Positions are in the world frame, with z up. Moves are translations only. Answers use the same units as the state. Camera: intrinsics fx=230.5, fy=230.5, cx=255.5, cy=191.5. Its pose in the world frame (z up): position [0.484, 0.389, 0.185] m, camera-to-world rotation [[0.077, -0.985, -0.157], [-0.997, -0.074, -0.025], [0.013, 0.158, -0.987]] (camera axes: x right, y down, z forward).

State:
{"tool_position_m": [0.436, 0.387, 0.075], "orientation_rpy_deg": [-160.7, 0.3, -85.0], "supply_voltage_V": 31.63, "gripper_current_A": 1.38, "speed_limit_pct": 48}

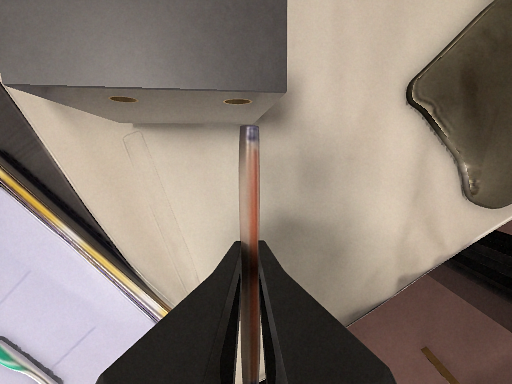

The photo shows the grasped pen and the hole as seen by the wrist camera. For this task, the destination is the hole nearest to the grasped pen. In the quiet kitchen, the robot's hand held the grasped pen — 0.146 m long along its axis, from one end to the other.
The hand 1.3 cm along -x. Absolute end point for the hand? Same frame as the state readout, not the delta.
[0.423, 0.387, 0.075]
